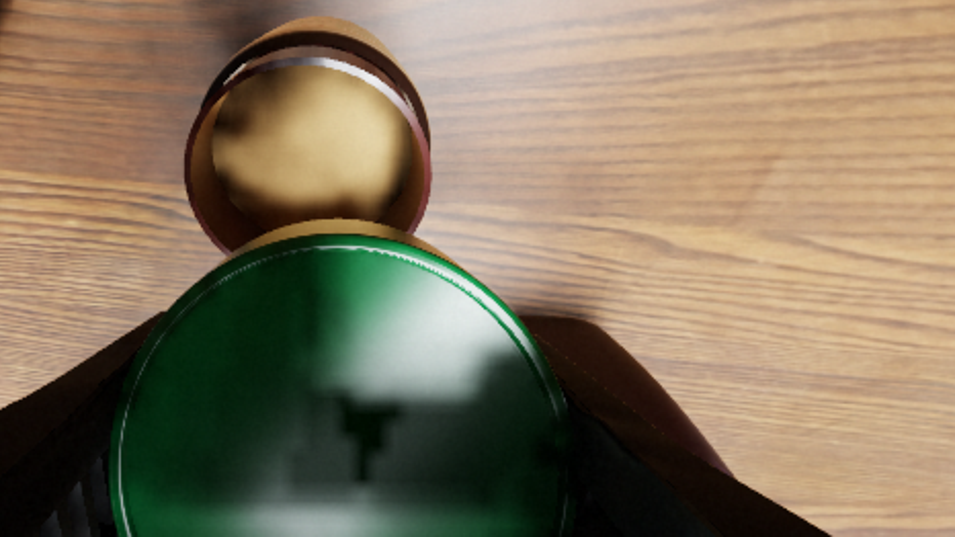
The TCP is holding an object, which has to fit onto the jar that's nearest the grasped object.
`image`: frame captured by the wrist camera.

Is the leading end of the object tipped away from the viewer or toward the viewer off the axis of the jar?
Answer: away

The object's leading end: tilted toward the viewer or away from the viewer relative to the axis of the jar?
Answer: away

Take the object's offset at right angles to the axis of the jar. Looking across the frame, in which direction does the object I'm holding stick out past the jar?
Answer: To the right.

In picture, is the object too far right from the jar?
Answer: Yes

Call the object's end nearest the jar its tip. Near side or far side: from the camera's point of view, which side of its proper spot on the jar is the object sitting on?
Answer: Far side

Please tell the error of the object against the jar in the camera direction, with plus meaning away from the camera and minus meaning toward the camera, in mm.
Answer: +26.8 mm
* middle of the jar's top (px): [306, 182]
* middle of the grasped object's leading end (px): [337, 401]
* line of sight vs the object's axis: 25 degrees
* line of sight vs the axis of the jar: 24 degrees
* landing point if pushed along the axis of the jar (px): [339, 280]
